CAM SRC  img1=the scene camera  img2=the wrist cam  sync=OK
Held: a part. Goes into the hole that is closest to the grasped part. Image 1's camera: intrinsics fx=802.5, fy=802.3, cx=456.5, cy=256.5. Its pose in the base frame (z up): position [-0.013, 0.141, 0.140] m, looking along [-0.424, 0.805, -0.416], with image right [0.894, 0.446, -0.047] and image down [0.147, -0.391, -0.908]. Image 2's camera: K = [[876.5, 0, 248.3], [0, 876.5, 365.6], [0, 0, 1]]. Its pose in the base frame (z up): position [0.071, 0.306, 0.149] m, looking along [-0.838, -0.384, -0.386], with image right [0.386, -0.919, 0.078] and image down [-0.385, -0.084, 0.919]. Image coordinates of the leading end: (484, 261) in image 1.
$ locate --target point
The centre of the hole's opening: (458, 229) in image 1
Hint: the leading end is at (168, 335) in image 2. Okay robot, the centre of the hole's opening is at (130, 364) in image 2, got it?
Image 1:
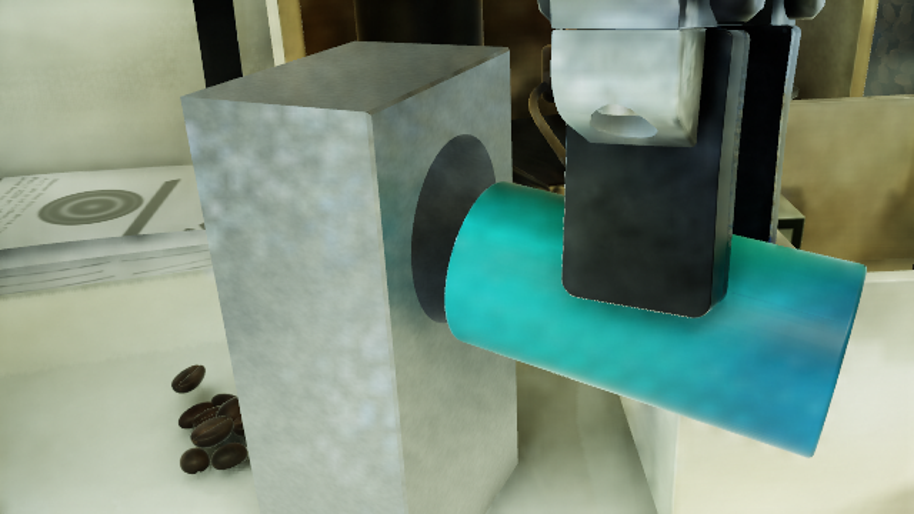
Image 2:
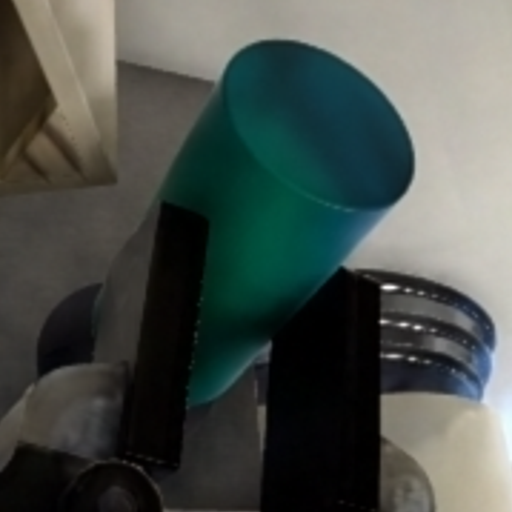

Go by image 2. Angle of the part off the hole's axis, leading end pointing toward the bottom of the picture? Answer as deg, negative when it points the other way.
5.5
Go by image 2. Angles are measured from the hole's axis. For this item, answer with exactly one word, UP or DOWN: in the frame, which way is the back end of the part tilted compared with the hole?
UP
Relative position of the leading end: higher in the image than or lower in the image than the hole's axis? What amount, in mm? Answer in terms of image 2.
3.5 mm higher
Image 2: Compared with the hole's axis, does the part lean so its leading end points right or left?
Left
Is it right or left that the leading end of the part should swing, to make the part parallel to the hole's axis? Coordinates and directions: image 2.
Right
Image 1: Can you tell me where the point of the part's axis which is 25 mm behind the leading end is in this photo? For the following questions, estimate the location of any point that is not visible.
(619, 300)
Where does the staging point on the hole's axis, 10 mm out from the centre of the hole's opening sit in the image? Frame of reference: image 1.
(508, 237)
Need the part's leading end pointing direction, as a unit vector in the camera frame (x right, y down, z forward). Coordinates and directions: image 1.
[-0.87, -0.25, 0.42]
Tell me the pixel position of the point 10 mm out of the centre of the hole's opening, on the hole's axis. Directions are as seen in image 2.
(145, 342)
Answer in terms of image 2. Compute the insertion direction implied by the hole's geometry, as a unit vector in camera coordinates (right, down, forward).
[-0.39, 0.39, 0.84]
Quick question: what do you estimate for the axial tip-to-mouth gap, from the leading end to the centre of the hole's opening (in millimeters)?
7.6
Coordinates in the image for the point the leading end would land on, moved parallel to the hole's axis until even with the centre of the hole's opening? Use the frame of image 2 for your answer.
(155, 351)
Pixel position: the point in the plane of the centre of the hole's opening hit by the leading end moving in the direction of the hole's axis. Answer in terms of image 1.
(446, 255)
